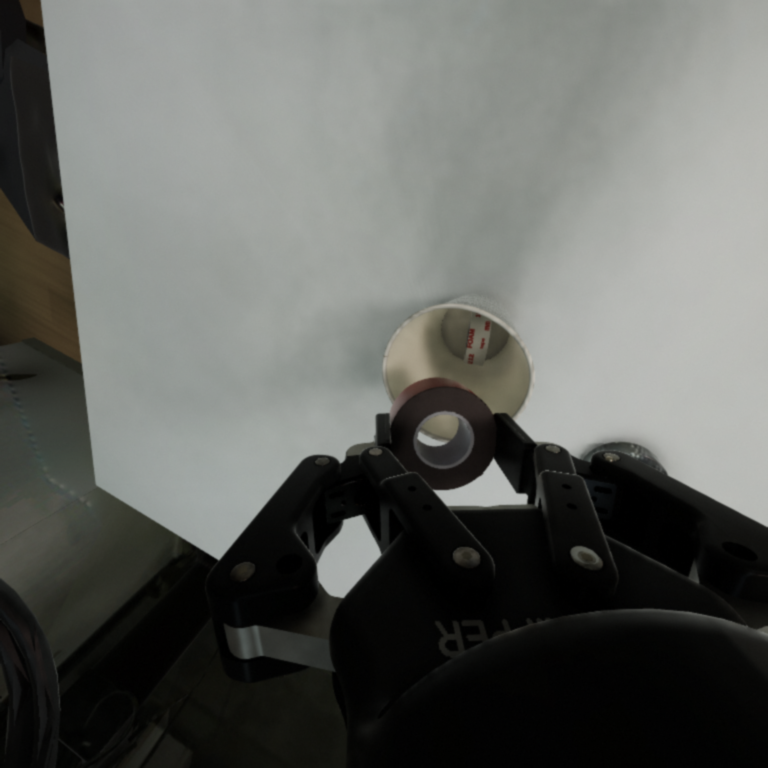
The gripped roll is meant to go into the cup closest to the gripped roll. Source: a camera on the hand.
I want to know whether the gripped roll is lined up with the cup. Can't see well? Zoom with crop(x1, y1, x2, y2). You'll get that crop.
crop(250, 220, 600, 570)
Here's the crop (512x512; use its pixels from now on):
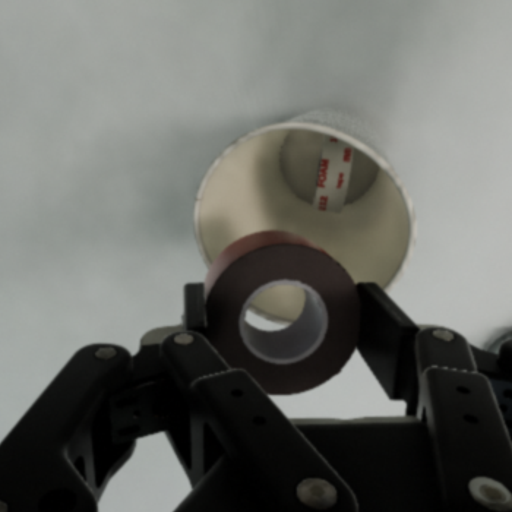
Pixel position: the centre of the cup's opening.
(296, 231)
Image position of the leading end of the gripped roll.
(271, 299)
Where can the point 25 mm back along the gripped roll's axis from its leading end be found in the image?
(284, 322)
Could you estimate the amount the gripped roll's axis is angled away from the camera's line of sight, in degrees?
20°
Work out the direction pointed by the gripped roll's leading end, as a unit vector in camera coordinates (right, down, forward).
[-0.01, -0.19, 0.98]
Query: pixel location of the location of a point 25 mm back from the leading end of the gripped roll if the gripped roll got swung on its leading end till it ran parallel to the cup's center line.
(257, 333)
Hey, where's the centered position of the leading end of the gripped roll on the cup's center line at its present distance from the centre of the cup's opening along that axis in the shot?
(285, 255)
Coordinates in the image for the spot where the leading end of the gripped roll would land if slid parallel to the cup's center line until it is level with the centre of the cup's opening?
(283, 272)
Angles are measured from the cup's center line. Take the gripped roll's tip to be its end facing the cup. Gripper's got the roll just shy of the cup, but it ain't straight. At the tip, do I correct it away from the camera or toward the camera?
Toward
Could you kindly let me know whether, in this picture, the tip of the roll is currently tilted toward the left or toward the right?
The tip is tilted toward the left.
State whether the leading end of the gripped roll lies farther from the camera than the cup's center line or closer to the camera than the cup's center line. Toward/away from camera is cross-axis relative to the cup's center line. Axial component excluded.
farther
